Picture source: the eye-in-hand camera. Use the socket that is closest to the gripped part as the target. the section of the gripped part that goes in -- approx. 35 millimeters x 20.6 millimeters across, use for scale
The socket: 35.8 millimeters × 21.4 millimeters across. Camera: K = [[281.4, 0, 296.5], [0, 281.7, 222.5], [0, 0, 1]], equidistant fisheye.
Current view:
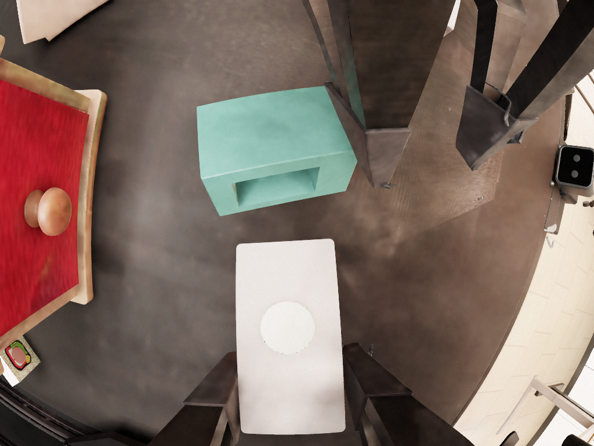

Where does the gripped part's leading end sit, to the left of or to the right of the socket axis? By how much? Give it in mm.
Left, 1.8 mm
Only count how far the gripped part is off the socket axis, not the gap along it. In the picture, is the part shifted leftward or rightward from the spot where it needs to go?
It's shifted leftward.
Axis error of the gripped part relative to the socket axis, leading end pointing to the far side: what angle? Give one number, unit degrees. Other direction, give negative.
0
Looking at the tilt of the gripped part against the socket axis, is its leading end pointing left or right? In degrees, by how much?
Right, 11 degrees
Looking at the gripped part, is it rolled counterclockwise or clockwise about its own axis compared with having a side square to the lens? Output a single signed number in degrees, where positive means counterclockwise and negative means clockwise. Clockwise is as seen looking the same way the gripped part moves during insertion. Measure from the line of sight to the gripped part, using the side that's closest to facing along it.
+4
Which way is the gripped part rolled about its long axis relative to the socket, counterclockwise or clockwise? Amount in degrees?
Counterclockwise, 6 degrees
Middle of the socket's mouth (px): [276, 188]
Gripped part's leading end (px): [286, 249]
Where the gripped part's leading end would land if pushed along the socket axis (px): [272, 189]
